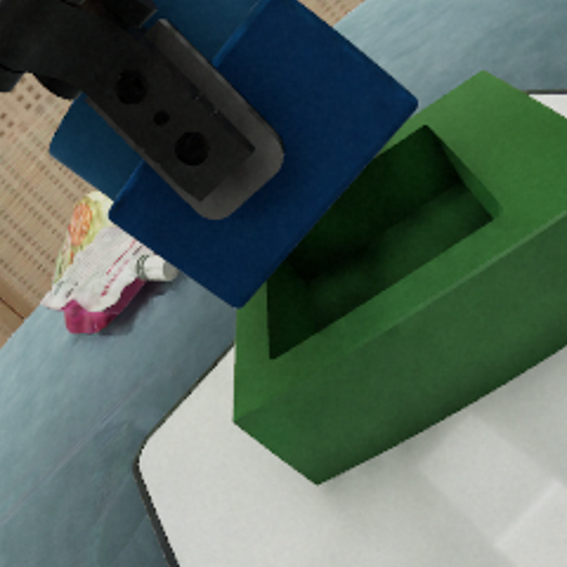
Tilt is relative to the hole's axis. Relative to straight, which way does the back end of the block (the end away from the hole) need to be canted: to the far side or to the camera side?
Camera side
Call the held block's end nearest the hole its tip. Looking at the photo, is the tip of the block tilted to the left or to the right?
To the right.
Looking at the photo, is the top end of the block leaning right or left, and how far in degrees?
Left, 13°
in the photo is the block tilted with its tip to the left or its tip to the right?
right
